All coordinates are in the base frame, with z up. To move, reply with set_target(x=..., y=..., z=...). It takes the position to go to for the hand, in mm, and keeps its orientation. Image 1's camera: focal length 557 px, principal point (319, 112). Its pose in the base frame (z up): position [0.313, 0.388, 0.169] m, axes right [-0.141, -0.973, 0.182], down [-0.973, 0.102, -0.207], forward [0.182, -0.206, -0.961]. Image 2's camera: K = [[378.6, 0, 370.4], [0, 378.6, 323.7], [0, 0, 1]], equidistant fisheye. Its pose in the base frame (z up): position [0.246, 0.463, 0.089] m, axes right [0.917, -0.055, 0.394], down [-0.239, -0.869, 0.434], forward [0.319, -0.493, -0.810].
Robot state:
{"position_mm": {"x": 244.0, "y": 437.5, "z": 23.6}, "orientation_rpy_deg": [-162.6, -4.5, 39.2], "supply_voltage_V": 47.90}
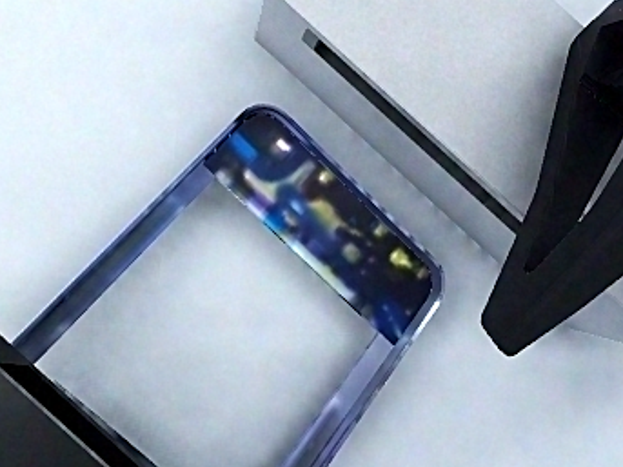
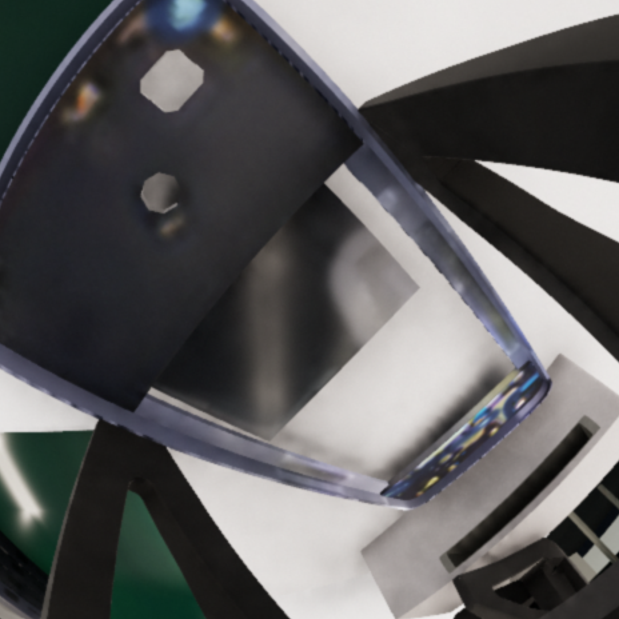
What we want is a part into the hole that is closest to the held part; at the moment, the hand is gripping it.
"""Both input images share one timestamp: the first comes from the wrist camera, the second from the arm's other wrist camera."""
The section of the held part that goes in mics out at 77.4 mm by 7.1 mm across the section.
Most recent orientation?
[-162.6, -4.5, 39.2]
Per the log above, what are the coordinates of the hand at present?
{"x": 244.0, "y": 437.5, "z": 23.6}
